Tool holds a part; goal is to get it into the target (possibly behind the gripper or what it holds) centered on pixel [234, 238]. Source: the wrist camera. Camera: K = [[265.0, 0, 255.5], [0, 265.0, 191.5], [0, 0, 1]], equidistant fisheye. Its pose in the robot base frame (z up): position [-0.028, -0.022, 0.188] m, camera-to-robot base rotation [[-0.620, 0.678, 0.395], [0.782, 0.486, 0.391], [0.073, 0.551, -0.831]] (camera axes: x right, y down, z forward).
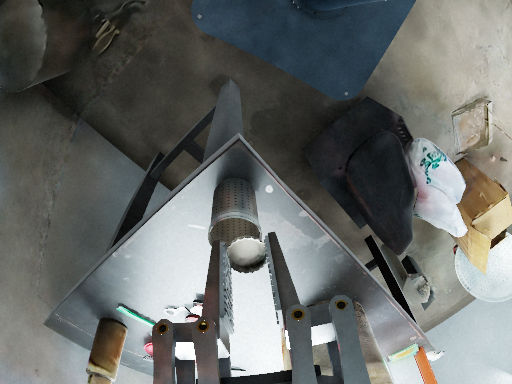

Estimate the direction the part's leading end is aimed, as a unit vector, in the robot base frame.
[0.11, 0.10, -0.99]
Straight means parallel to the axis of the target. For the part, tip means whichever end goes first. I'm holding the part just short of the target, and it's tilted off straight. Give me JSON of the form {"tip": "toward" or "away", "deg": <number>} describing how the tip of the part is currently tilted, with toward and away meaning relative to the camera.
{"tip": "away", "deg": 8}
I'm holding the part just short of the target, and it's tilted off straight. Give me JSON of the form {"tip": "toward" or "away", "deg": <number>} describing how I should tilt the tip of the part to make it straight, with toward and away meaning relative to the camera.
{"tip": "toward", "deg": 8}
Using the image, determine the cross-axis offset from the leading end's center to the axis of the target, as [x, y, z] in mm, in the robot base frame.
[6.3, -4.7, 0.0]
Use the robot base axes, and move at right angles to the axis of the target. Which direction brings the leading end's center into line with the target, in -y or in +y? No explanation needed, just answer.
-y
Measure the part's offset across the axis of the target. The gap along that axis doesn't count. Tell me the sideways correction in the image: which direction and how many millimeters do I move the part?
Left, 7.6 mm
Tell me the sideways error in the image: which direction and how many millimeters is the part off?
Right, 7.6 mm
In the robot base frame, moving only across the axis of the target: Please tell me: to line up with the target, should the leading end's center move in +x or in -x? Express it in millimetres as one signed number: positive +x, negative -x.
6.3
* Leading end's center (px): (246, 250)
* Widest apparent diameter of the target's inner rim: 53 px
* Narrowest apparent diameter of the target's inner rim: 38 px
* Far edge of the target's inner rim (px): (236, 256)
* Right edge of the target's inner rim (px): (261, 237)
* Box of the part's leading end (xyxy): [227, 234, 266, 265]
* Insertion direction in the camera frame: [-0.07, -0.55, 0.83]
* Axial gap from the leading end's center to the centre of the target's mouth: 14.5 mm
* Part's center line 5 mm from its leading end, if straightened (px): (247, 256)
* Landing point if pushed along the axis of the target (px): (245, 235)
